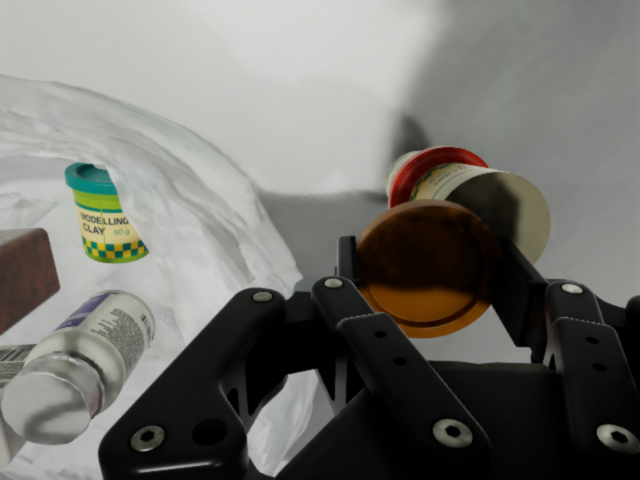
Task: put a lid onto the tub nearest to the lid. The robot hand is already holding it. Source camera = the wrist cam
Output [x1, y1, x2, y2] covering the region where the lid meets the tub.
[260, 90, 640, 470]
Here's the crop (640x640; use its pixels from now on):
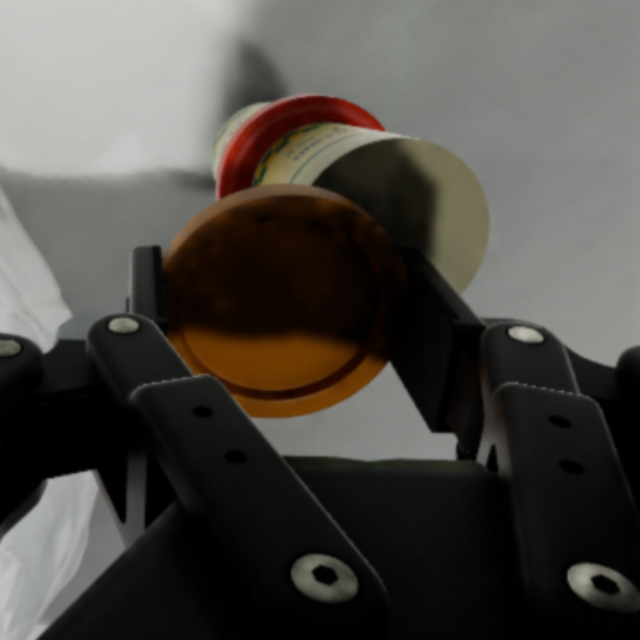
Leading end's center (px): [275, 299]
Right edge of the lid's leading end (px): [398, 301]
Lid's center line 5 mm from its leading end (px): [279, 310]
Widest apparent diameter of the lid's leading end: 249 px
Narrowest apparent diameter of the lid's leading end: 214 px
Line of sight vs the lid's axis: 29 deg
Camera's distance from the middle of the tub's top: 17.5 cm
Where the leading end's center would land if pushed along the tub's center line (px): [267, 288]
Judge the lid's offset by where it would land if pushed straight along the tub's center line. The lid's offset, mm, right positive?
-26 mm
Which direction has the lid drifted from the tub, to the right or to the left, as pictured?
It has drifted to the left.
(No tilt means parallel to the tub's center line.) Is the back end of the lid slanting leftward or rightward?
It slants leftward.
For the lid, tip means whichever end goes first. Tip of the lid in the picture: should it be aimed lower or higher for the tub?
lower
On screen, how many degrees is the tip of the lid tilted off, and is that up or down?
8°, up
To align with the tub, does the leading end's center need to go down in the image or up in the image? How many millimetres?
11 mm up
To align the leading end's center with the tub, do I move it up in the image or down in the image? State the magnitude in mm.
11 mm up
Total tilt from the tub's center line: 9 deg
